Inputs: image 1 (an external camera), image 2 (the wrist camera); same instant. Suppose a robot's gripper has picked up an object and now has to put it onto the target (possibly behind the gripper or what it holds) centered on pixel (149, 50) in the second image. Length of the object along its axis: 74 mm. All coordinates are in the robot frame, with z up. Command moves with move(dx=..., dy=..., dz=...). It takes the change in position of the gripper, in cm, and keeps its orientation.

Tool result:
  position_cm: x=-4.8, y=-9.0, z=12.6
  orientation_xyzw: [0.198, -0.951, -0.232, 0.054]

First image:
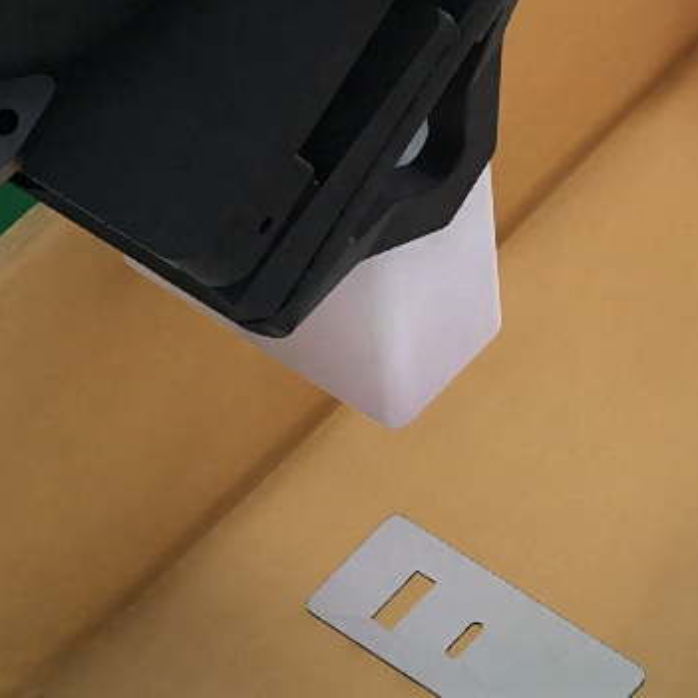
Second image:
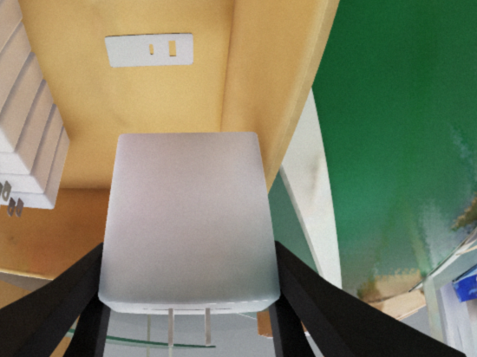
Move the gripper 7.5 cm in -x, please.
move(dx=-7.5, dy=0.0, dz=0.0)
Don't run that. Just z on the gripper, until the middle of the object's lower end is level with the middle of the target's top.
move(dx=0.0, dy=0.0, dz=-7.7)
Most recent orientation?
[0.198, -0.951, -0.232, 0.054]
